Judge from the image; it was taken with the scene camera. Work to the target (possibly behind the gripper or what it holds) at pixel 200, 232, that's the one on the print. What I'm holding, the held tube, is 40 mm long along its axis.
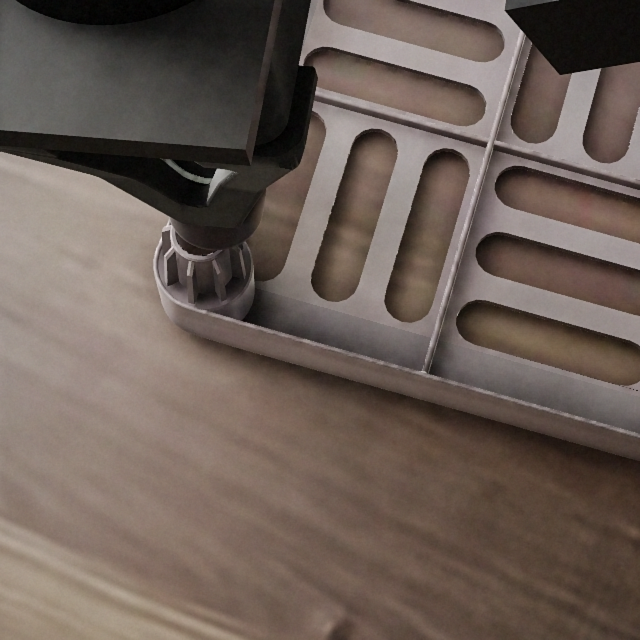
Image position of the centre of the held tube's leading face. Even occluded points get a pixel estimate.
[215, 209]

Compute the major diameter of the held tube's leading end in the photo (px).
96 px

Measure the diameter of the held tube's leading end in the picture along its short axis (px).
85 px

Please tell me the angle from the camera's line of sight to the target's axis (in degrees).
21.6°

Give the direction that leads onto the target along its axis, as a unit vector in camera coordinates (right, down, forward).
[-0.03, 0.33, 0.94]

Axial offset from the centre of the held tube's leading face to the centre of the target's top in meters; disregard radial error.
0.001 m

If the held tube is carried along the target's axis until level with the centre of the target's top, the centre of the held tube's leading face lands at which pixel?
[215, 212]

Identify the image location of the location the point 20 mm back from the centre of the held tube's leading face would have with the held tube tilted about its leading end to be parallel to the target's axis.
[214, 176]

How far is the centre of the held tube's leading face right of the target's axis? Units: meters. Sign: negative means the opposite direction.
+0.004

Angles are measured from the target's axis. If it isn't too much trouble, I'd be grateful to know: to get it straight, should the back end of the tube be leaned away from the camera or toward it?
Toward

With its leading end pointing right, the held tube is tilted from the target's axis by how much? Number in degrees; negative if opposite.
-1.4

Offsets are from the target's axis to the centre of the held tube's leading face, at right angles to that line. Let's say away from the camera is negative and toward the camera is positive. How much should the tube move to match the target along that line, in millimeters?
+5 mm

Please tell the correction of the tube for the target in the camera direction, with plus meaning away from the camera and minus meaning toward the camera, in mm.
-5 mm
